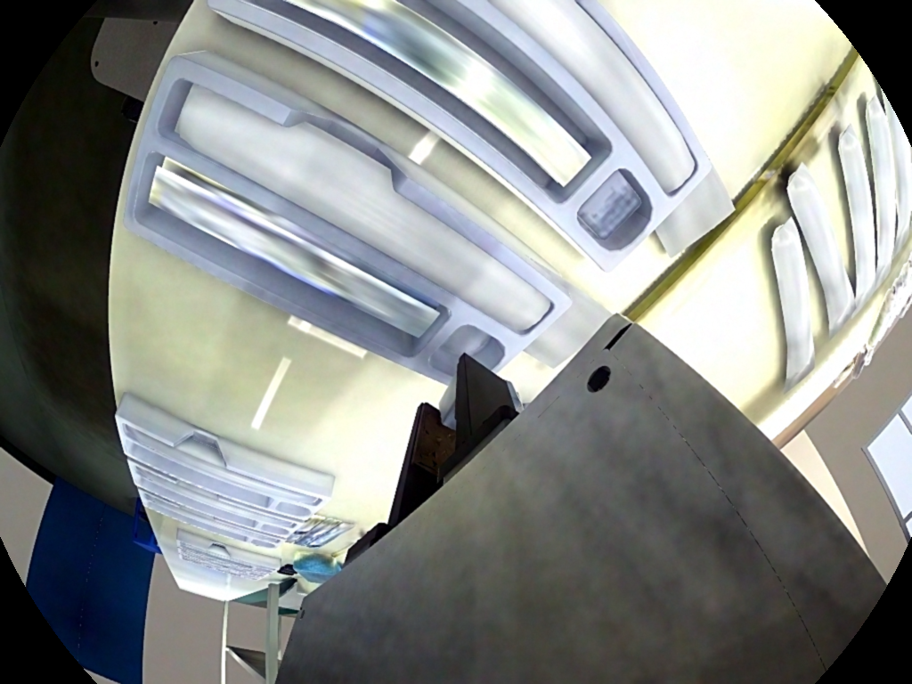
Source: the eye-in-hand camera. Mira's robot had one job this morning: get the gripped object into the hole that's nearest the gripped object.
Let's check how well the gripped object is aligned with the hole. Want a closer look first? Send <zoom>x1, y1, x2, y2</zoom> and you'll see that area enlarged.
<zoom>410, 300, 560, 450</zoom>
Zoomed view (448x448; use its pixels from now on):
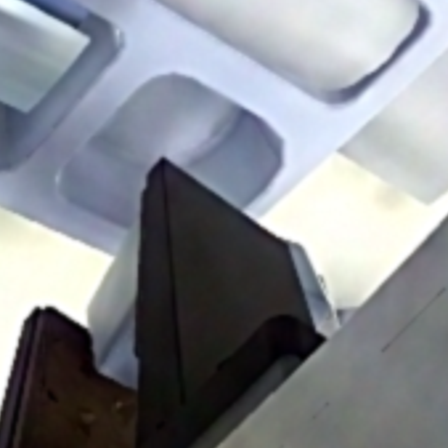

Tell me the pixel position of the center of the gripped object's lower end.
(194, 279)

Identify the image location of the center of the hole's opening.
(171, 167)

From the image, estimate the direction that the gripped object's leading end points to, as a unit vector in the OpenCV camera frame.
[-0.14, -0.49, 0.86]

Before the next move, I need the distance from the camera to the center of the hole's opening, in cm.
20.0 cm

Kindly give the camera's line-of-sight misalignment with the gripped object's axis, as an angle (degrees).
40 degrees

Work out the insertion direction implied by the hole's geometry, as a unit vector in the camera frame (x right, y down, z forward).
[-0.13, -0.65, 0.74]

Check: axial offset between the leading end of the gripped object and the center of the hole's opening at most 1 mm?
No

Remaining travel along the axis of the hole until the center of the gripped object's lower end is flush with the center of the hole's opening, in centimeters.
3.1 cm

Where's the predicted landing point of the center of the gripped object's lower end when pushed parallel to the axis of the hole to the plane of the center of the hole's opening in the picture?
(167, 157)

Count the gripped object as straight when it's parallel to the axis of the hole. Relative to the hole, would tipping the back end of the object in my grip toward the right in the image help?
No

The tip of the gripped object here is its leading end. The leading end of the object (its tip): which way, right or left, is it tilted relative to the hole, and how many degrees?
Left, 3°

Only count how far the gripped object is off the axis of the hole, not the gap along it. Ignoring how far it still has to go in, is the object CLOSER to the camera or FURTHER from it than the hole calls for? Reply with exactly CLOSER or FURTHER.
CLOSER

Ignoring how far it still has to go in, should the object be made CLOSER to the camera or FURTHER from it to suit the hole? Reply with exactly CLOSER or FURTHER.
FURTHER

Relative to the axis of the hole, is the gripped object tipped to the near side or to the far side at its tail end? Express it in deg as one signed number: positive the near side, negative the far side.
11

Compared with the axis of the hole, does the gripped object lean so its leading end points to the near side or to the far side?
Far side

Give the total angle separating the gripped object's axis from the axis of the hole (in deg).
11 degrees
